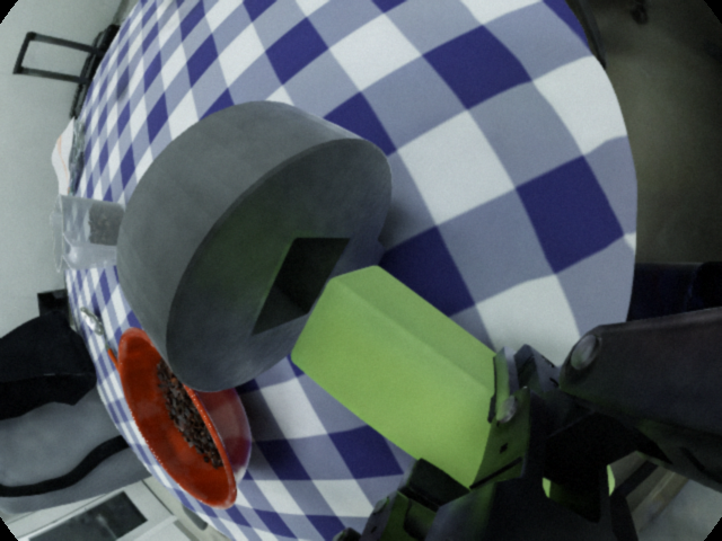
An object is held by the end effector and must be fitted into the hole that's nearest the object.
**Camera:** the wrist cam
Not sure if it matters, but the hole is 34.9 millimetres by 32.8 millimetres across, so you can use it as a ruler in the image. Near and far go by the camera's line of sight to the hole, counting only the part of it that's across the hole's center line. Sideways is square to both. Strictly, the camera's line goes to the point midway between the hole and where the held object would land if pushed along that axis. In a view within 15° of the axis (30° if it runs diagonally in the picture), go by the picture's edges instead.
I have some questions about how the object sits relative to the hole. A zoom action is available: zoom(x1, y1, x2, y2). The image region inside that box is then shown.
zoom(150, 90, 550, 490)
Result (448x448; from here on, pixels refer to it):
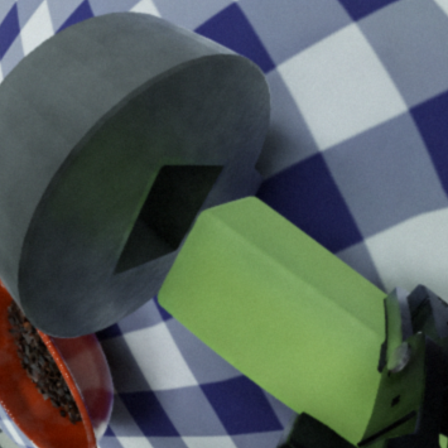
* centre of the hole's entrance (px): (170, 217)
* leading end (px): (202, 241)
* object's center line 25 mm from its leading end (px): (272, 296)
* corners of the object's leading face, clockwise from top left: (200, 207), (248, 191), (204, 265), (152, 297)
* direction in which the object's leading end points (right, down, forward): [-0.78, -0.57, 0.26]
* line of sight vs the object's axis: 75°
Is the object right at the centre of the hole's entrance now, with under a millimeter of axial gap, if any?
no
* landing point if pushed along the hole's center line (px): (177, 220)
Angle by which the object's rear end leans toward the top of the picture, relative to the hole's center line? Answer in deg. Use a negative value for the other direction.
0
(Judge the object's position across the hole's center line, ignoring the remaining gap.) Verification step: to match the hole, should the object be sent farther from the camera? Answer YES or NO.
NO
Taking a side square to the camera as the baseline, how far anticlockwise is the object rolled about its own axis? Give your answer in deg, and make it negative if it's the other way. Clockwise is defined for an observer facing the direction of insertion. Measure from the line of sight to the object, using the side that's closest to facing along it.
30
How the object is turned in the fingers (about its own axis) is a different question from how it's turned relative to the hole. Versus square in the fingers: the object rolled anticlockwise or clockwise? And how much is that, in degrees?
1° anticlockwise
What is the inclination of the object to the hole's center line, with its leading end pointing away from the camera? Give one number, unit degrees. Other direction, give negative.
-1
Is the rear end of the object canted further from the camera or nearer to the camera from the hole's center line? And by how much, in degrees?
1° further
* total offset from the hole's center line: 5 mm
